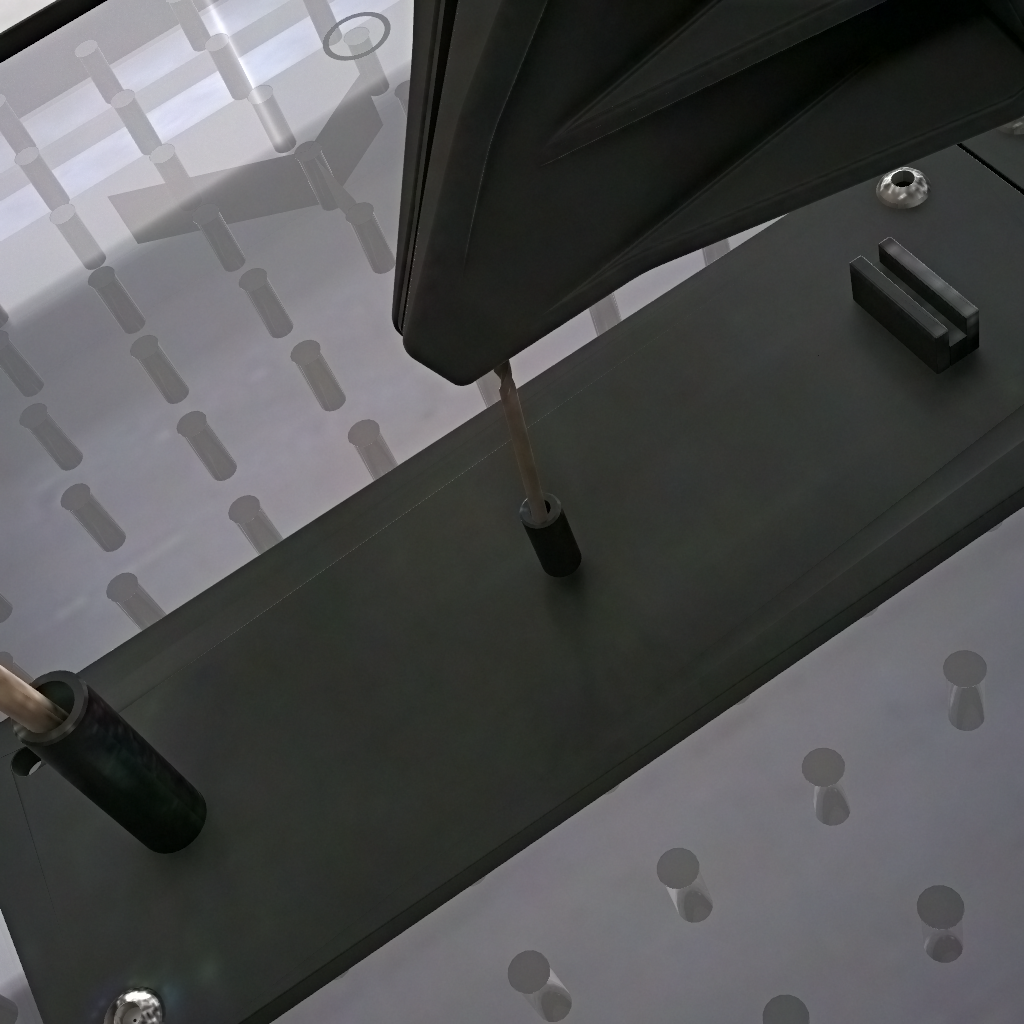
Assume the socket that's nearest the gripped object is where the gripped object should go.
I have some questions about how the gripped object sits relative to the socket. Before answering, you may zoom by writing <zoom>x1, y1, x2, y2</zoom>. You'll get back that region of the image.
<zoom>440, 390, 620, 570</zoom>
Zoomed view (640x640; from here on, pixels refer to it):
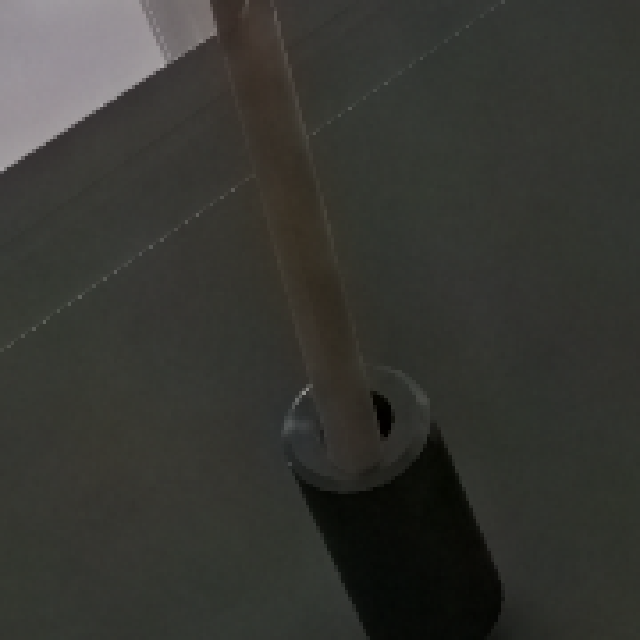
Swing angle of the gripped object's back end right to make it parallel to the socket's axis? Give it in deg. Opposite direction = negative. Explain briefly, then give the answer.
Leading end at (356, 452)
20 mm back along its center line: (283, 164)
If it were straight, that would be at (234, 171)
The difference has a component of 47.8 px right
At about 25.9 px/mm, that's 47.8 / 25.9 = 1.8 mm
Its back end leans asin(1.8 / 20) = 5° that way, so its leading end points left
Answer: -5
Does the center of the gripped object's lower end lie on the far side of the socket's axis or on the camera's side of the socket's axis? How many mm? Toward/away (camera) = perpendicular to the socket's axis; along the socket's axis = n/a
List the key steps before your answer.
Leading end at (356, 452), socket at (354, 422)
Gap along the axis ≈ 0.8 mm
Pushed straight in, it lands at (361, 462)
Its miss has a component of 39.5 px towards the camera
Scale that way ≈ 19.23 px/mm
Offset = 39.5 / 19.23 = 2.1 mm
Answer: Camera's side, 2.1 mm
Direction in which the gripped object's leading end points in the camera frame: [0.16, 0.56, 0.81]
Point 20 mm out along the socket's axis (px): (232, 141)
